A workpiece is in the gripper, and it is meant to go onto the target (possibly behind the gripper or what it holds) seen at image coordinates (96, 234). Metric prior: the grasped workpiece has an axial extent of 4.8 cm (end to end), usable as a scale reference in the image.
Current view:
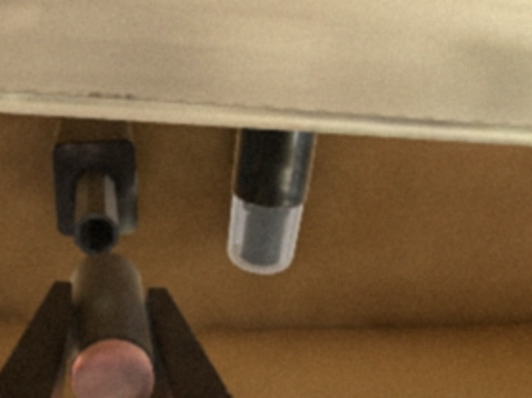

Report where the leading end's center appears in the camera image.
[105, 284]
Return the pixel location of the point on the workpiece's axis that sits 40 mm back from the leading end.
[111, 366]
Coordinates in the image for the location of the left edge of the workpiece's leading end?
[70, 285]
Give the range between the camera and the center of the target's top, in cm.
20.5 cm
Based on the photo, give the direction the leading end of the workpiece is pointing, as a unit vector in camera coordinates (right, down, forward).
[-0.03, -0.20, 0.98]
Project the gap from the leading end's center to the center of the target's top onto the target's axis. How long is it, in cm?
2.45 cm
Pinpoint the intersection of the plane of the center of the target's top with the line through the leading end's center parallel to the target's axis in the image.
[104, 246]
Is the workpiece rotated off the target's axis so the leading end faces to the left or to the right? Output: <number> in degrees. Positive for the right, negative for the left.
-0.7
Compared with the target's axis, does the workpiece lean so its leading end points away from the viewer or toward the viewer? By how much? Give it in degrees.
Away, 1.4°
